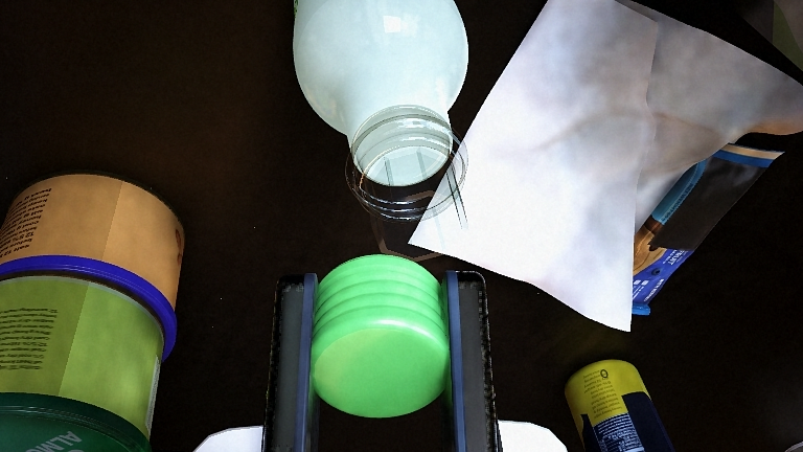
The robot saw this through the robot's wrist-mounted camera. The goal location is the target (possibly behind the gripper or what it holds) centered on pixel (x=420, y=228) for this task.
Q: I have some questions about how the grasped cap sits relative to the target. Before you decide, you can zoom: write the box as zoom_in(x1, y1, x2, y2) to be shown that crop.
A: zoom_in(210, 110, 550, 450)
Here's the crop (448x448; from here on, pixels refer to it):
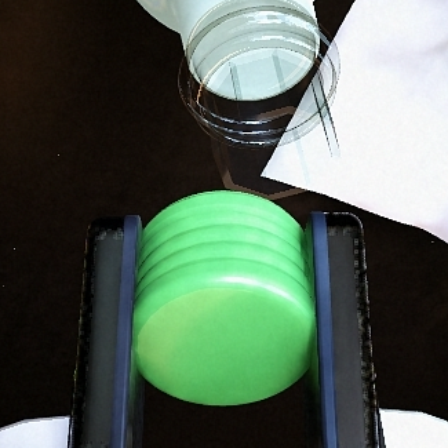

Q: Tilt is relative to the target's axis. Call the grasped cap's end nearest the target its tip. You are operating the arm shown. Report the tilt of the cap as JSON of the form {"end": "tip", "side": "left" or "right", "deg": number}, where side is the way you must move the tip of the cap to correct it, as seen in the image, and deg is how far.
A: {"end": "tip", "side": "left", "deg": 5}

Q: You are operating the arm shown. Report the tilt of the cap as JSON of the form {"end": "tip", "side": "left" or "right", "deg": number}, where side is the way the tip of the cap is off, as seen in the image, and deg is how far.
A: {"end": "tip", "side": "right", "deg": 5}

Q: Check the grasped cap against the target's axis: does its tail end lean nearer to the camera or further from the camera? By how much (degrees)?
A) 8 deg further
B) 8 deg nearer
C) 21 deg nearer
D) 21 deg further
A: B

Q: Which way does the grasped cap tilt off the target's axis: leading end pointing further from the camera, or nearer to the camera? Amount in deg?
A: 8 deg further

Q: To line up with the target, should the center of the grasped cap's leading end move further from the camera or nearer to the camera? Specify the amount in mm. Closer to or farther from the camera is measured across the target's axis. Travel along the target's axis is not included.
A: 3.2 mm nearer

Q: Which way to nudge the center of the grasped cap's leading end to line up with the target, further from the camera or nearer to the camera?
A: Nearer
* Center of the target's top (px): (277, 156)
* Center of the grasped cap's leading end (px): (223, 255)
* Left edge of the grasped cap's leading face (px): (137, 266)
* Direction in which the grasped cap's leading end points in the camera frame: [-0.03, -0.60, 0.80]
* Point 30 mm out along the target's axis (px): (314, 315)
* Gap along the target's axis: 14.7 mm
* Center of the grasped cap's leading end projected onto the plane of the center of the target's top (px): (212, 183)
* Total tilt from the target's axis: 10 deg
